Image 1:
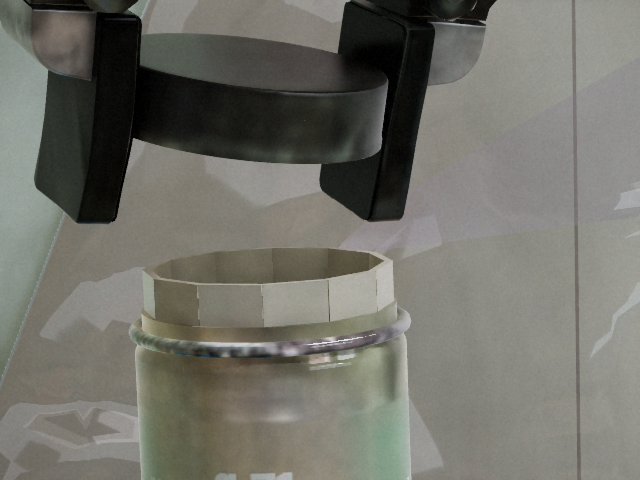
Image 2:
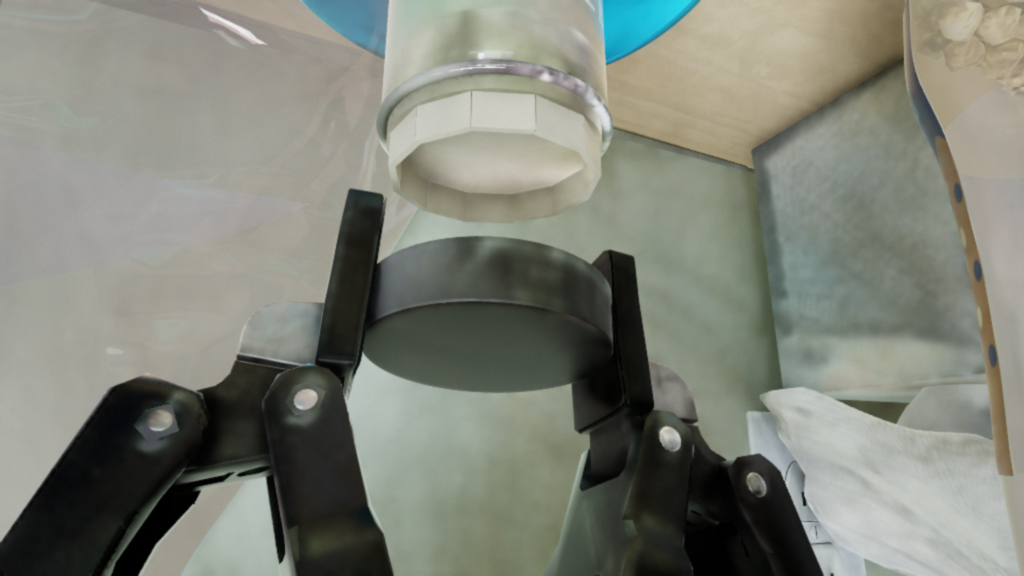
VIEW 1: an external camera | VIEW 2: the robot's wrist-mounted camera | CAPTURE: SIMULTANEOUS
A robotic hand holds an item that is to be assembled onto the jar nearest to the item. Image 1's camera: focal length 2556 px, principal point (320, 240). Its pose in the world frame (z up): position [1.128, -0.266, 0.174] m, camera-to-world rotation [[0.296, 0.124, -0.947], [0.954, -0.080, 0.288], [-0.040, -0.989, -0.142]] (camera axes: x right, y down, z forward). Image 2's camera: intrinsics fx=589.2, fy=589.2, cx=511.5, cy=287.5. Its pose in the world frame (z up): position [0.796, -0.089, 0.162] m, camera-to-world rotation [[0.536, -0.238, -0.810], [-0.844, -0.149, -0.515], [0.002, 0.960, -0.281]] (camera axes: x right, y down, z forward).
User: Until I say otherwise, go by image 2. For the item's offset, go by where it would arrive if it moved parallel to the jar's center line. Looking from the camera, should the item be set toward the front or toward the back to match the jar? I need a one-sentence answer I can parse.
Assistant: It should be set toward the front.
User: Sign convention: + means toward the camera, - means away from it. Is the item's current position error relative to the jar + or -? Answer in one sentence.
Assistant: The error is -.
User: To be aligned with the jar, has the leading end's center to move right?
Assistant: yes
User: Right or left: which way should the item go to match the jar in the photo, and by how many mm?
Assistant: Right, 0.9 mm
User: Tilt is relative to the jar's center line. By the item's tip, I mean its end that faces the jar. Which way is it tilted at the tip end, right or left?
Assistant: right
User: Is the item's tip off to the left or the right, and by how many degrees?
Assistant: The right, 2°
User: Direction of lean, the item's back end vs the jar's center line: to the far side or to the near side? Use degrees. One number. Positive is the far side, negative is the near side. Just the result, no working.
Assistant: -11
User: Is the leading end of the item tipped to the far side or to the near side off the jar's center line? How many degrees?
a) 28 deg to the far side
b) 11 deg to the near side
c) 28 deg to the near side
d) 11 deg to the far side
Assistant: d
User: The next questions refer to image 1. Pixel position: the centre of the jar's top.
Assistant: (267, 265)
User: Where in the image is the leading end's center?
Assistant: (240, 129)
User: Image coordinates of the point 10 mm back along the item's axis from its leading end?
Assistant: (247, 74)
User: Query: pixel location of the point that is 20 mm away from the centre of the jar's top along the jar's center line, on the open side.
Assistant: (262, 152)
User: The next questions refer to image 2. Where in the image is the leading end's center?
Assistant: (489, 299)
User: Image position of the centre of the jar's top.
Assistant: (494, 183)
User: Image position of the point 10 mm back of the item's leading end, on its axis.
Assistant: (487, 345)
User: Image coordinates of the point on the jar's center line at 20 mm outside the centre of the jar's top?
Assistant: (493, 274)
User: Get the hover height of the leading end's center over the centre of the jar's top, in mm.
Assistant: 23.6
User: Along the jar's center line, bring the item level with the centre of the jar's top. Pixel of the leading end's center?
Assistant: (490, 195)
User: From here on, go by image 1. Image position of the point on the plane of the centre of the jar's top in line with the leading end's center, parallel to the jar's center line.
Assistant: (246, 261)
